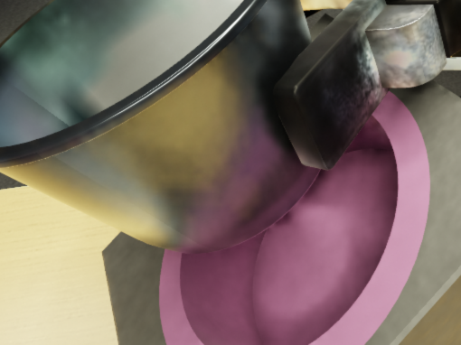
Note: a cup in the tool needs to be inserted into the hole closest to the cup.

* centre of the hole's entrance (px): (278, 212)
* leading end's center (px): (238, 161)
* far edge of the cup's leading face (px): (190, 129)
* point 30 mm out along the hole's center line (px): (196, 160)
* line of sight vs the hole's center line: 48°
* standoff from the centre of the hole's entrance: 10.4 mm
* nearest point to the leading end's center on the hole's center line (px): (253, 196)
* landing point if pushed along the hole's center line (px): (262, 177)

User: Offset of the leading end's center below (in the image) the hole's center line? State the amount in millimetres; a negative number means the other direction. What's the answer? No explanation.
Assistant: -5.4

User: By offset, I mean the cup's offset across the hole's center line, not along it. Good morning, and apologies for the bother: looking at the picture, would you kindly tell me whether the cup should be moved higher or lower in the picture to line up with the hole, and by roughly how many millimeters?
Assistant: Lower, by 5.4 mm

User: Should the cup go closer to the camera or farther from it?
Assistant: Closer

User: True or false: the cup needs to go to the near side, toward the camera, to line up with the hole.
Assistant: True

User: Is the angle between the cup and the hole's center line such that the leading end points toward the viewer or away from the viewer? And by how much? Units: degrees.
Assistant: 4° away

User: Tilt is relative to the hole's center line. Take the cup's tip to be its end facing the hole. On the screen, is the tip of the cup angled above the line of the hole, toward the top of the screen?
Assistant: No
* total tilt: 13°
